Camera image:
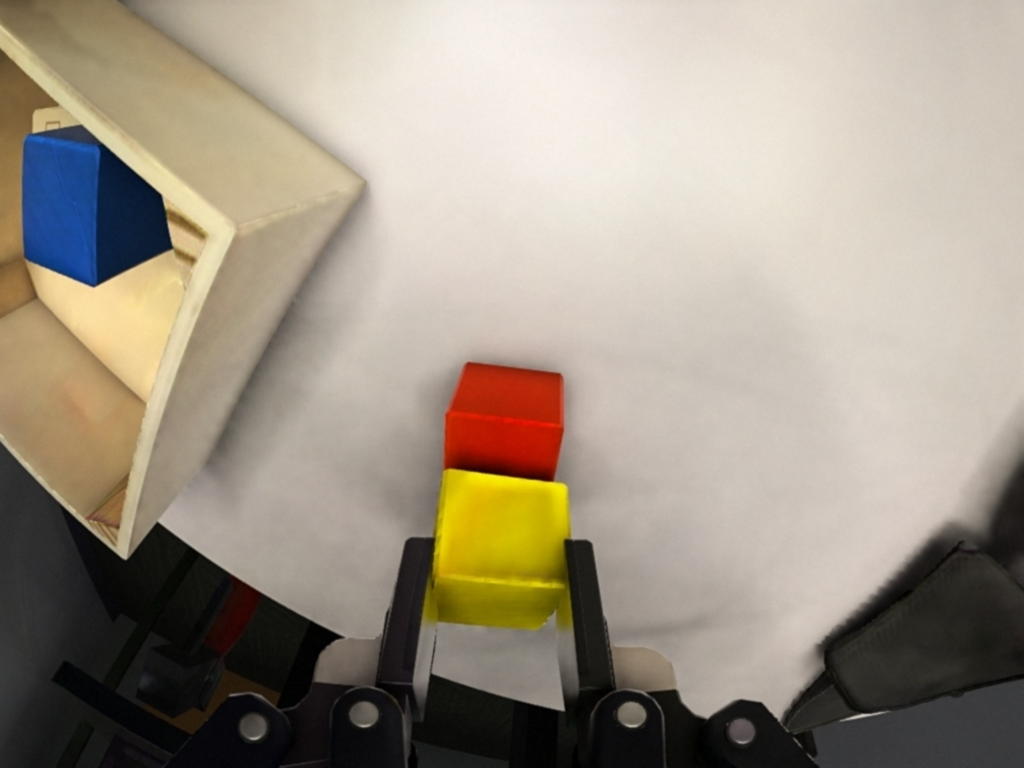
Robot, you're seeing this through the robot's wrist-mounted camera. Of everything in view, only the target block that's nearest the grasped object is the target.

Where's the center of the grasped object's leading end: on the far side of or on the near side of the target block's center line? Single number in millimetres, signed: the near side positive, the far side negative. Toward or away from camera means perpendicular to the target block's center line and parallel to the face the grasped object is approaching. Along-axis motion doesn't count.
-9
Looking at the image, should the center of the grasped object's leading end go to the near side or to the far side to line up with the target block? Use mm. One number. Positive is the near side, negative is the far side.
9
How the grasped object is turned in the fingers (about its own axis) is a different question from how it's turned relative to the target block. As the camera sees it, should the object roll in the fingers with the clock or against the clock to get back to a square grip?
against the clock
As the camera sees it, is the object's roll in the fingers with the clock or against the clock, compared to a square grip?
with the clock
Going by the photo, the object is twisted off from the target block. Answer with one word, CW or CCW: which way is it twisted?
CW
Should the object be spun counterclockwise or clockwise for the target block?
Counterclockwise
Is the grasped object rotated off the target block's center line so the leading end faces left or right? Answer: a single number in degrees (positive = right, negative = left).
-6.7
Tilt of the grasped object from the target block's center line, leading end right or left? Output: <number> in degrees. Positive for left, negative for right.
6.7
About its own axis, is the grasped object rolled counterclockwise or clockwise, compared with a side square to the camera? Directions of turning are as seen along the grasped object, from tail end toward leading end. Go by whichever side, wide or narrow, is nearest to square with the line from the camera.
Clockwise
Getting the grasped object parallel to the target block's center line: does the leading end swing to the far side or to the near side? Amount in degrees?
13.7 degrees to the far side
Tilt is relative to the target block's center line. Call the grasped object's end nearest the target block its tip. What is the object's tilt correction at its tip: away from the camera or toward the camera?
The tip needs 13.7° away from the camera.
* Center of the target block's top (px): (499, 466)
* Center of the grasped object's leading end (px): (495, 507)
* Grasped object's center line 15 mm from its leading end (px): (494, 558)
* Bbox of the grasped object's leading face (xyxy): [432, 465, 569, 539]
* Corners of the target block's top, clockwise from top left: (443, 411), (565, 426), (548, 513), (442, 499)
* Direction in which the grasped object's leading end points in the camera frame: [0.00, -0.69, 0.73]
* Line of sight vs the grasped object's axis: 57.8 degrees
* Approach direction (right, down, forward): [0.08, -0.48, 0.87]
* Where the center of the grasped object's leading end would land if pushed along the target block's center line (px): (498, 493)
